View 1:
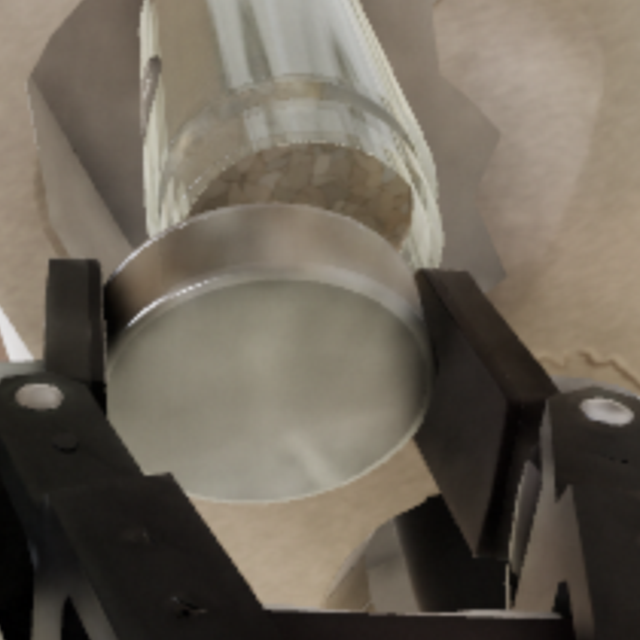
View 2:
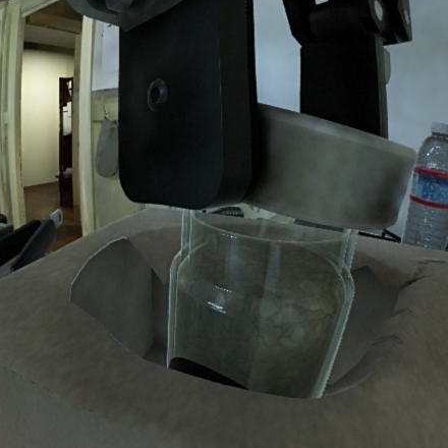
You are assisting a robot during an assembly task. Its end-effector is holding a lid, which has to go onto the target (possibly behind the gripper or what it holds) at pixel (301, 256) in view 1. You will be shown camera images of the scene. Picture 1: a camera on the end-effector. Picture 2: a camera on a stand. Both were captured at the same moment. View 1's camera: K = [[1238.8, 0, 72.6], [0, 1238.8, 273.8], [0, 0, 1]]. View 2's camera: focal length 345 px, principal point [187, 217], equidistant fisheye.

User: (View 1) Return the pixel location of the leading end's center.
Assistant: [253, 330]

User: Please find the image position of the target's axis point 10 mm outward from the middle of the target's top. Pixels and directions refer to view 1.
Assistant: [311, 295]

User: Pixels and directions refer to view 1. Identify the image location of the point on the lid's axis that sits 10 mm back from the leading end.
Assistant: [262, 382]

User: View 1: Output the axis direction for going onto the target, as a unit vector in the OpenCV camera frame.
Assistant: [0.03, -0.53, 0.85]

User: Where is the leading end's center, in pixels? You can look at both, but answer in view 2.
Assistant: [282, 180]

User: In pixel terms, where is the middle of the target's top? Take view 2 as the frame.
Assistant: [271, 213]

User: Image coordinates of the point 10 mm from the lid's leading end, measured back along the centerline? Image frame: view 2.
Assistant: [295, 128]

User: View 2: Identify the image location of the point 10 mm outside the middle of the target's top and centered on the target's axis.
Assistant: [276, 168]

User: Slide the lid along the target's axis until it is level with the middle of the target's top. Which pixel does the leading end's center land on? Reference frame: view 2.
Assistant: [277, 226]

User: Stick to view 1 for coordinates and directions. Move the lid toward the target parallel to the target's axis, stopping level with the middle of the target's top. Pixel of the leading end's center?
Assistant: [247, 294]

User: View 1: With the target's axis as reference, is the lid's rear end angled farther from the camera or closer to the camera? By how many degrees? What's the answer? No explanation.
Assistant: 9° farther

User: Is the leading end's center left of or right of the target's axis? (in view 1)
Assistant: left

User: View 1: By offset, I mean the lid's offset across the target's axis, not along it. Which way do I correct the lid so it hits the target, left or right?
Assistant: right

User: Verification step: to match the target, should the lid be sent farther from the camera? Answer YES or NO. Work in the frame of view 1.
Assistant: NO

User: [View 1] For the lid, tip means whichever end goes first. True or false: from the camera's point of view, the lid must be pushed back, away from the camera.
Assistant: False

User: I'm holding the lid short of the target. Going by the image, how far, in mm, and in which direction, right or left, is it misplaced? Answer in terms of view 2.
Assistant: 1.5 mm, right

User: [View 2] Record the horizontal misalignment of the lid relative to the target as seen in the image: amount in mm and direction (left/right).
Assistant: 1.5 mm right
